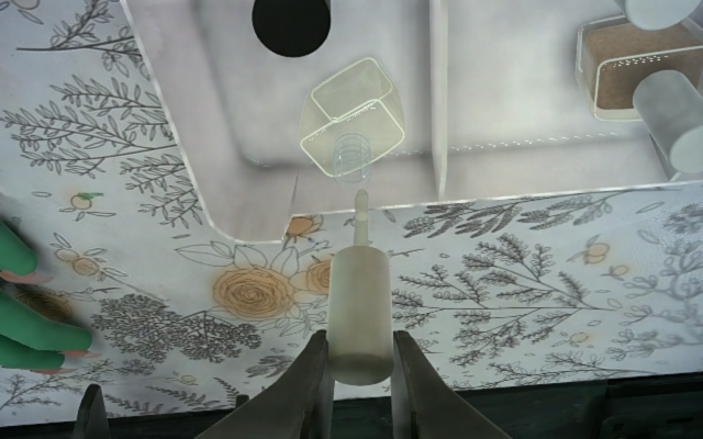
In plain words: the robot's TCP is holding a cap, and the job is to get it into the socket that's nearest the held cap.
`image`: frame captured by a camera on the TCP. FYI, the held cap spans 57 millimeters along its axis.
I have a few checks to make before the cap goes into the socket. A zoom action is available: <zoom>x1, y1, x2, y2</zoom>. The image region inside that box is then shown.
<zoom>290, 150, 440, 300</zoom>
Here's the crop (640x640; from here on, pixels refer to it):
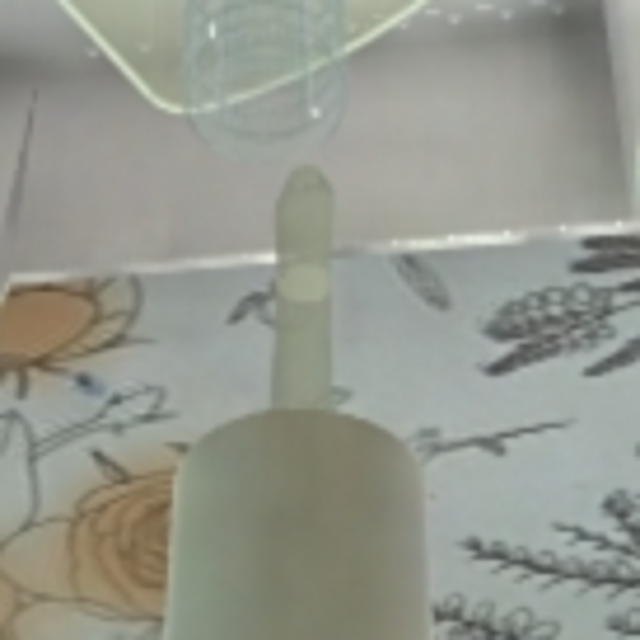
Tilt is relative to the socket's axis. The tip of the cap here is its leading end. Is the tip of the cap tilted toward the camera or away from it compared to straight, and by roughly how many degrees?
Toward the camera, 3°
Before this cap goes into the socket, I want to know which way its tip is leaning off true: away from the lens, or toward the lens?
Toward the lens
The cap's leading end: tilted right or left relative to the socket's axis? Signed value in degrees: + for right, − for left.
1
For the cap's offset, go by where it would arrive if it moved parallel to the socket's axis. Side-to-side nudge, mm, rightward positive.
-3 mm
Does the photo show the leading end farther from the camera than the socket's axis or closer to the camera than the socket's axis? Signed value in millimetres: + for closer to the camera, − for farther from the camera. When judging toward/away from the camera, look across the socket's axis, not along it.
-3
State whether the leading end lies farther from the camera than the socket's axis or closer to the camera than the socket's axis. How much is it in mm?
Farther, 3 mm
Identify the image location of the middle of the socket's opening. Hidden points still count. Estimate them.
(264, 107)
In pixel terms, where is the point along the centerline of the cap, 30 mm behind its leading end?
(300, 528)
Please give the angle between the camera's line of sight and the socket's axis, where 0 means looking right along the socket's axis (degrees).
40°
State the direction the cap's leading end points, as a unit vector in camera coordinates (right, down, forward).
[0.02, -0.73, 0.68]
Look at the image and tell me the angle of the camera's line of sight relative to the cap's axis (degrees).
44°
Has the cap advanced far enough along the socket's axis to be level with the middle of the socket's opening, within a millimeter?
No
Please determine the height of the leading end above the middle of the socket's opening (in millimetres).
4 mm
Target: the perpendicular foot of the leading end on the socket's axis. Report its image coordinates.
(265, 145)
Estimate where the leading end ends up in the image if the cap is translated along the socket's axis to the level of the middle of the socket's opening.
(304, 137)
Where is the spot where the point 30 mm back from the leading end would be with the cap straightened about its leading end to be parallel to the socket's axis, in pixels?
(312, 512)
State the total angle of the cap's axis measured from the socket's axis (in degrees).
3°
